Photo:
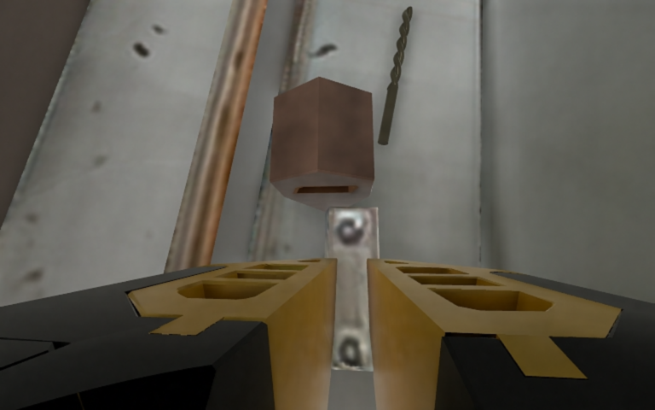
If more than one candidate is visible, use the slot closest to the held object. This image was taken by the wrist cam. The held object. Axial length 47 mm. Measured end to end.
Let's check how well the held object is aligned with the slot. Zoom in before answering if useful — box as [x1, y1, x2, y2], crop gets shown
[160, 80, 490, 410]
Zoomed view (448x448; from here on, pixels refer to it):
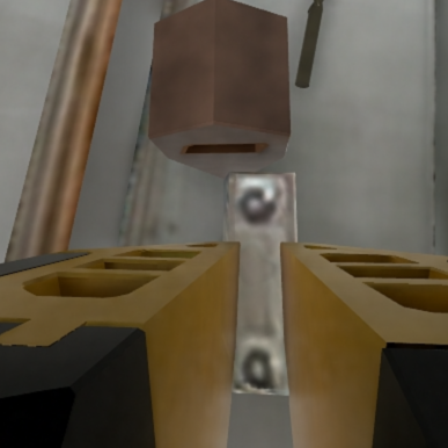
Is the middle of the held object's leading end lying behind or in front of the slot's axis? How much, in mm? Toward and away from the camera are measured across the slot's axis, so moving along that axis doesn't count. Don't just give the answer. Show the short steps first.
Leading end at [258, 172], slot at [222, 148]
Gap along the axis ≈ 5.0 mm
Pushed straight in, it lands at [258, 151]
Its miss has a component of 3.1 px away from the viewer
Scale that way ≈ 1.15 px/mm
Offset = 3.1 / 1.15 = 2.7 mm
Answer: 2.7 mm behind
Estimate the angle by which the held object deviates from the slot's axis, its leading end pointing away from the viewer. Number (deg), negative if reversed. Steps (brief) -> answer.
If it were straight, the held object would be seen about 78° from end-on
It's seen about 77° from end-on
Its tail end leans 78 - 77 = 1° toward the viewer, so its leading end points away from the viewer
Answer: 1
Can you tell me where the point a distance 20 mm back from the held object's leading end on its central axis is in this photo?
[259, 261]
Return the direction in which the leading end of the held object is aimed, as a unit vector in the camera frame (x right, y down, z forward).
[0.01, -0.97, 0.24]
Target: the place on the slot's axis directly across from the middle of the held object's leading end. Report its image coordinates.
[222, 170]
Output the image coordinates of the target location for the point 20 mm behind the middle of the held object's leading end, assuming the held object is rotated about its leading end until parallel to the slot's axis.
[259, 261]
